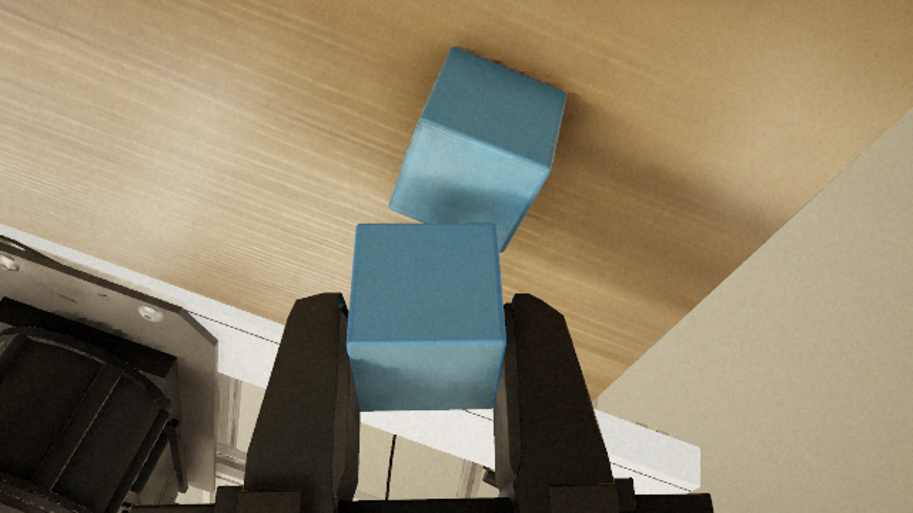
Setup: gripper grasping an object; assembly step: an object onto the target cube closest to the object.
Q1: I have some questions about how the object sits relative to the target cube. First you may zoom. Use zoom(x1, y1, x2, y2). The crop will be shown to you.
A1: zoom(230, 0, 710, 480)
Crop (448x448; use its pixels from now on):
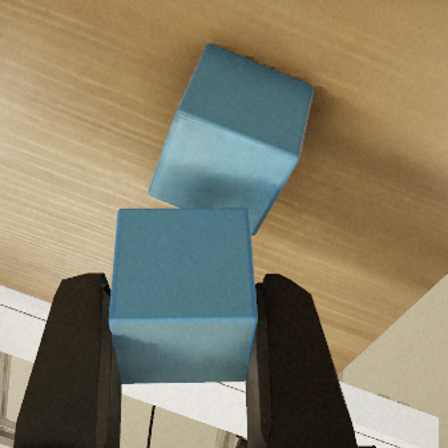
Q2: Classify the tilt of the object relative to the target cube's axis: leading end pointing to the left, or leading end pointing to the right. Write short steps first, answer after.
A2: Leading end at (183, 245)
20 mm back along its center line: (184, 319)
If it were straight, that would be at (160, 315)
The difference has a component of 24.0 px to the right
At about 4.65 px/mm, that's 24.0 / 4.65 = 5.2 mm
Its back end leans asin(5.2 / 20) = 15° that way, so its leading end points to the left
Final answer: left
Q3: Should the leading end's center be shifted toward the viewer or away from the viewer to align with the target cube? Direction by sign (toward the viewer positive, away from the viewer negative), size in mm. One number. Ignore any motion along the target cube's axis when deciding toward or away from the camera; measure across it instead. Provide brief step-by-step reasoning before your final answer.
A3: Leading end at (183, 245), target cube at (217, 180)
Gap along the axis ≈ 14.2 mm
Pushed straight on, it lands at (197, 202)
Its miss has a component of 27.9 px away from the viewer
Scale that way ≈ 2.82 px/mm
Offset = 27.9 / 2.82 = 9.9 mm
Final answer: 9.9
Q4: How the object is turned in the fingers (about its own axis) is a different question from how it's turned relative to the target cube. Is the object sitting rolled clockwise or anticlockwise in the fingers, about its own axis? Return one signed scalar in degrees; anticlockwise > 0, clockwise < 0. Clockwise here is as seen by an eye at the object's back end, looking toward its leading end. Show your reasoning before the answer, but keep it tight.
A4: Across its leading end, its midline runs from (122, 245) to (244, 245)
Square in the fingers, that would run from (122, 245) to (244, 245)
So it's rolled about 0°
Final answer: 0
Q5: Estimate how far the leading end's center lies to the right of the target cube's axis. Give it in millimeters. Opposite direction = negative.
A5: -2.8
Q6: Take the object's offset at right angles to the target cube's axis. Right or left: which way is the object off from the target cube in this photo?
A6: It's off to the left.
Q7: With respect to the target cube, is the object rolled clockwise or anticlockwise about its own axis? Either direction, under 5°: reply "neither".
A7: anticlockwise
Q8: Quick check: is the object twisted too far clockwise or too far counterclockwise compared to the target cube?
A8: counterclockwise
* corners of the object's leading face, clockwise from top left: (117, 206), (249, 206), (240, 278), (126, 279)
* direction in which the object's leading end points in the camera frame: [-0.03, -0.79, 0.62]
